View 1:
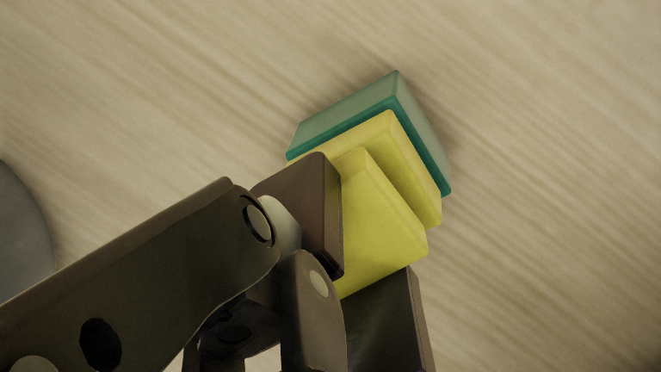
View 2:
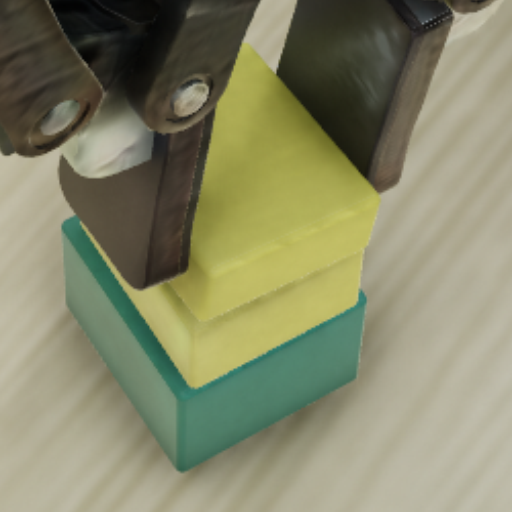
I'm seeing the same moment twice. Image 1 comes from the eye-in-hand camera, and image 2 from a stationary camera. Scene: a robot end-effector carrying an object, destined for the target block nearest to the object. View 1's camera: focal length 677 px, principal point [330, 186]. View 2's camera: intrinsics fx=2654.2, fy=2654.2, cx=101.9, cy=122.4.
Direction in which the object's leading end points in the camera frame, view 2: [-0.11, 0.65, 0.75]
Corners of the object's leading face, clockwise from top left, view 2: [68, 159], [236, 89], [370, 248], [199, 327]
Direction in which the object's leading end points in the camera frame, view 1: [-0.01, -0.55, 0.83]

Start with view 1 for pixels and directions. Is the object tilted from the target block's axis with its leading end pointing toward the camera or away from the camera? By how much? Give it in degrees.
Toward, 5.9°

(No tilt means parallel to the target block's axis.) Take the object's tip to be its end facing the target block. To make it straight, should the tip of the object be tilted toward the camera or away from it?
The tip should be tilted 5.9° away from the camera.

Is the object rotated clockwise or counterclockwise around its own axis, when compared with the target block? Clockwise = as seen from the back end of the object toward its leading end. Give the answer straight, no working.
Counterclockwise

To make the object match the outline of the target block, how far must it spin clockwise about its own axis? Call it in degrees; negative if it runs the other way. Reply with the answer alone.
2.4
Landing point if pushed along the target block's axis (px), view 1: [340, 205]
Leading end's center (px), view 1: [337, 218]

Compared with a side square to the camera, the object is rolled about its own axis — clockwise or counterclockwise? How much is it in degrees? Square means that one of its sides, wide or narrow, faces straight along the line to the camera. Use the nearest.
Counterclockwise, 32.4°
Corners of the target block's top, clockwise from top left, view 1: [273, 189], [388, 130], [444, 224], [332, 275]
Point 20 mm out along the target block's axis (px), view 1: [350, 250]
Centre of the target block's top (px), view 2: [219, 202]
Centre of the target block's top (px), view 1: [358, 207]
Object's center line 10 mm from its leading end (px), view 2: [229, 156]

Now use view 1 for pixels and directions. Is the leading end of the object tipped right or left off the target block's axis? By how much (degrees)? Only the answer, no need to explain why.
Left, 8.6°

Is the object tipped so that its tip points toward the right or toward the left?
Its tip points toward the left.
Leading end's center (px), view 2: [218, 203]
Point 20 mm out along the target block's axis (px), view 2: [222, 122]
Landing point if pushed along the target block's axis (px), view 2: [217, 230]
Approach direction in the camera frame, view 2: [0.02, 0.55, 0.83]

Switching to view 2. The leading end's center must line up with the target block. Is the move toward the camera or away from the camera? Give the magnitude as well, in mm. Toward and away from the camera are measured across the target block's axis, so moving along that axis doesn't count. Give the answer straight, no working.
Away, 5 mm

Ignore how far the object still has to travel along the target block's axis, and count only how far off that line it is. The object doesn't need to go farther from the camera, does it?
Yes, it does.
